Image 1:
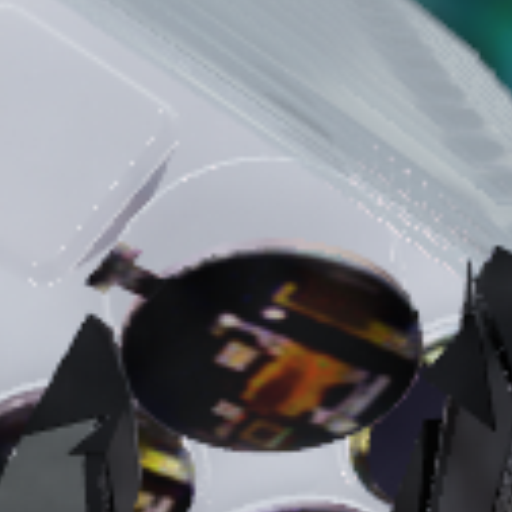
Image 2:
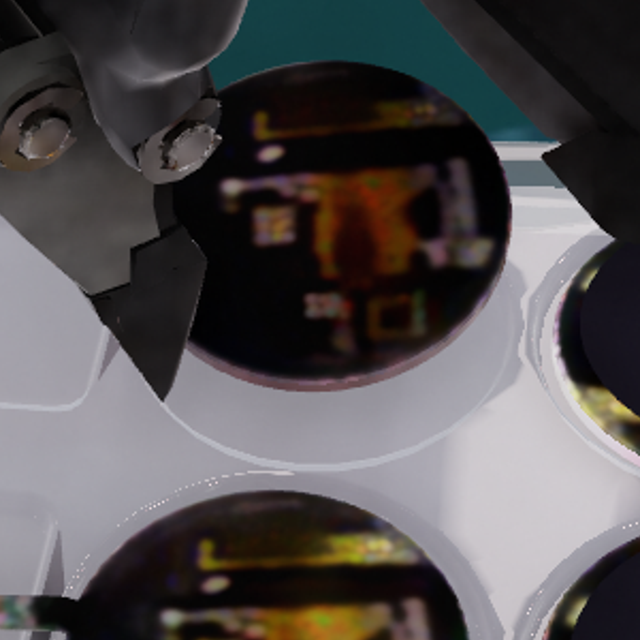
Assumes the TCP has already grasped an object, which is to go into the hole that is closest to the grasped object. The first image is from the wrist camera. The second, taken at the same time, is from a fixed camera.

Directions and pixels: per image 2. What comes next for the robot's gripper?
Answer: Swing the object's rear end 13.4 deg away from the viewer, pivoting on its leading end. Then slide it straight in.
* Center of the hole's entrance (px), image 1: [256, 295]
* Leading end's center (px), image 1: [270, 347]
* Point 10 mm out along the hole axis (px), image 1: [266, 331]
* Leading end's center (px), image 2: [317, 227]
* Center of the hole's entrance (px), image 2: [321, 315]
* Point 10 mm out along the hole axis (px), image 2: [321, 259]
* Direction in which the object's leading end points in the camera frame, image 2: [0.15, 0.36, 0.92]
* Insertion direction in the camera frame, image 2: [0.13, 0.56, 0.82]
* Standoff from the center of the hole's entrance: 15 mm
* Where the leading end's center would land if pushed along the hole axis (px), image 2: [318, 314]
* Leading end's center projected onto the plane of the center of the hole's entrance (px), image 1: [255, 293]
